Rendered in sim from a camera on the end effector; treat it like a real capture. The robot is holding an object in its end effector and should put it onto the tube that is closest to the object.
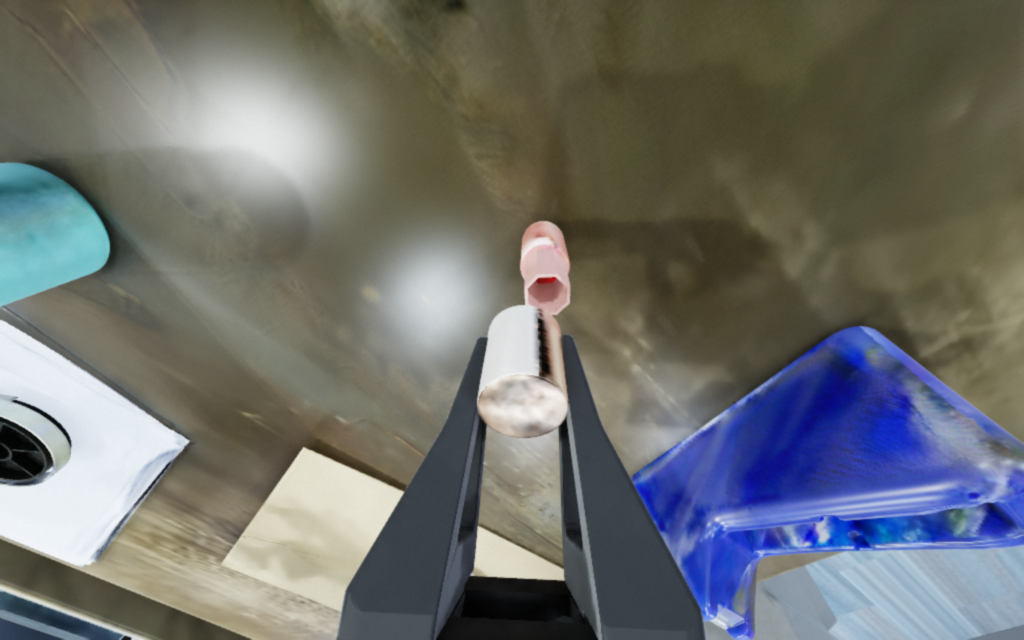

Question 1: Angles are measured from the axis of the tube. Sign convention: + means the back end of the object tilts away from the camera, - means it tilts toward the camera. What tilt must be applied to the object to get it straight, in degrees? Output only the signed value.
-4
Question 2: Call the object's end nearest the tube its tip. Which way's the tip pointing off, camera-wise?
Toward the camera.
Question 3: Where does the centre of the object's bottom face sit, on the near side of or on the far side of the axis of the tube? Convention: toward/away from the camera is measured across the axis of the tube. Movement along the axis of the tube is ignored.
far side
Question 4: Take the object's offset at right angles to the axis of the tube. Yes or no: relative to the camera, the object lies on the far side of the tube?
Yes
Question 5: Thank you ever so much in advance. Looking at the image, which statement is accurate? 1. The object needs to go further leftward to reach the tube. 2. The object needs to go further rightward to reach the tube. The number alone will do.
2
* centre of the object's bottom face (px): (524, 334)
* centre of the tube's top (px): (547, 295)
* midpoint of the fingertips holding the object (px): (524, 342)
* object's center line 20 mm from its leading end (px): (523, 371)
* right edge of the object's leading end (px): (560, 334)
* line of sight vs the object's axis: 36°
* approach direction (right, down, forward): [0.05, -0.48, 0.87]
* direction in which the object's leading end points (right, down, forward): [0.04, -0.55, 0.83]
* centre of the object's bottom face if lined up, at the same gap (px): (550, 331)
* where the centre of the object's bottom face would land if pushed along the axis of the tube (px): (525, 298)
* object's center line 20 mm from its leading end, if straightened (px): (523, 367)
